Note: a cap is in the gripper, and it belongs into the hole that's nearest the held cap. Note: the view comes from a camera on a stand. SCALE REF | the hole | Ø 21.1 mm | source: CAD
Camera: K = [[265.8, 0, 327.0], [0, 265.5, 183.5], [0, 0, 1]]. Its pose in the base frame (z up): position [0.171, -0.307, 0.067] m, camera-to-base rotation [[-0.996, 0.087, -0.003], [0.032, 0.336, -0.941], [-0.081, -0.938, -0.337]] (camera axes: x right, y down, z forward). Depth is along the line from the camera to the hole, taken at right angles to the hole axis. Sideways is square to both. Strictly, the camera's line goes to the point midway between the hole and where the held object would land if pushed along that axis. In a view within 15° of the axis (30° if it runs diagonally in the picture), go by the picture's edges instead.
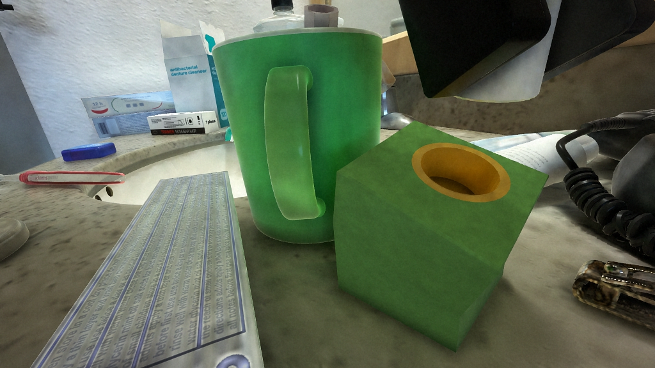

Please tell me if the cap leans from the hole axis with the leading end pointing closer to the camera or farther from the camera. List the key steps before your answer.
Leading end at [488, 92]
10 mm back along its center line: [501, 40]
If it were straight, that would be at [512, 41]
The difference has a component of 1.3 px farther from the camera
At about 1.22 px/mm, that's 1.3 / 1.22 = 1.1 mm
Its rear end leans asin(1.1 / 10) = 6° that way, so its leading end points closer to the camera
So: closer
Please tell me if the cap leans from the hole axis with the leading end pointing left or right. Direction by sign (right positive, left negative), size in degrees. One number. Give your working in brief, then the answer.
Leading end at [488, 92]
10 mm back along its center line: [501, 40]
If it were straight, that would be at [512, 41]
The difference has a component of 10.6 px left
At about 5.77 px/mm, that's 10.6 / 5.77 = 1.8 mm
Its rear end leans asin(1.8 / 10) = 10° that way, so its leading end points right
So: +10
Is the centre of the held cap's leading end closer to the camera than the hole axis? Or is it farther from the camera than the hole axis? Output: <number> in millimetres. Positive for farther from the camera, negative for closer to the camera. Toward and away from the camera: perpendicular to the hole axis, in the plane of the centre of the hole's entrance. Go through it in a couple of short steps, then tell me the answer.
Leading end at [488, 92], hole at [459, 168]
Gap along the axis ≈ 22.6 mm
Pushed straight in, it lands at [452, 173]
Its miss has a component of 6.8 px closer to the camera
Scale that way ≈ 2.06 px/mm
Offset = 6.8 / 2.06 = 3.3 mm
So: -3.3
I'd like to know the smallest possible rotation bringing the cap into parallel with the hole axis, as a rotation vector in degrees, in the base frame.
[-11, -5, 1]
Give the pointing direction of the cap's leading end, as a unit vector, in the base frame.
[0.01, -0.20, -0.98]
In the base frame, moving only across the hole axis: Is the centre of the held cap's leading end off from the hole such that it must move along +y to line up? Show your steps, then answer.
Move right ≈ 1.0 mm, along [-0.80, 0.52, -0.30]
Move farther from the camera ≈ 3.3 mm, along [-0.59, -0.76, 0.25]
y: 1.0 × 0.52 + 3.3 × -0.76 = -2.0 mm
So: no
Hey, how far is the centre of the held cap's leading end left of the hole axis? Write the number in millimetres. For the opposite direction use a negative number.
+1.0
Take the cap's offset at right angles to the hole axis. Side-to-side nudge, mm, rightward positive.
1.0 mm
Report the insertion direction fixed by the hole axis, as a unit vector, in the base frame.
[0.10, -0.38, -0.92]
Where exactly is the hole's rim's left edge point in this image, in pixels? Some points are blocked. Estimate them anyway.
[421, 155]
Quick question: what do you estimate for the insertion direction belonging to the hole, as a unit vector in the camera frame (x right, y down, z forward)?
[-0.03, 0.74, 0.67]
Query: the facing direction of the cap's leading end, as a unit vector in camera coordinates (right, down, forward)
[0.06, 0.85, 0.52]
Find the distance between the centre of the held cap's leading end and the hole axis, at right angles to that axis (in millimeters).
3.4
